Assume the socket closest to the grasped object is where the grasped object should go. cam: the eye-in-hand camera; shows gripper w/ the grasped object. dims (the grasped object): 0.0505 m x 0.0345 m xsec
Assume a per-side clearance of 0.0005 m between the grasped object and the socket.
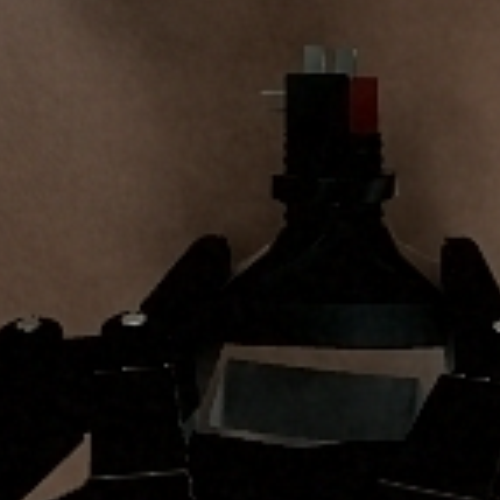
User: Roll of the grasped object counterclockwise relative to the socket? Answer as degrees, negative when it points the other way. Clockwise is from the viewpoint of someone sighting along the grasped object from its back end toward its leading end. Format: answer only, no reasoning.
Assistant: -6
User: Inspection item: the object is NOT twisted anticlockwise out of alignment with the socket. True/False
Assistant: True
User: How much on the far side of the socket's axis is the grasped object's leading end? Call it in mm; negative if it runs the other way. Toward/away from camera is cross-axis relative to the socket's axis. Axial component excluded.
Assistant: 0.0
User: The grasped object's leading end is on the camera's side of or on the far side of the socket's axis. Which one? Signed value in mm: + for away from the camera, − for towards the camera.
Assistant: 0.0
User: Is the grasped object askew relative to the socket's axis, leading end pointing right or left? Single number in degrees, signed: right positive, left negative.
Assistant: +8
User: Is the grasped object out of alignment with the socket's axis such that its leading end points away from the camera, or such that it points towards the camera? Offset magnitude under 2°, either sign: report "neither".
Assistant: Towards
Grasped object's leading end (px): (335, 323)
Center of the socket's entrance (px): (324, 402)
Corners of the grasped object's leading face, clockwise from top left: (243, 298), (439, 300), (450, 348), (211, 344)
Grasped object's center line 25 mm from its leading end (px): (333, 220)
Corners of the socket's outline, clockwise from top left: (226, 357), (419, 377), (439, 448), (207, 425)
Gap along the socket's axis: 21.9 mm
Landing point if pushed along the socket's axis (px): (323, 402)
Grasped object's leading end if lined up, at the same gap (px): (335, 323)
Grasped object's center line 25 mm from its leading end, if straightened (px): (349, 223)
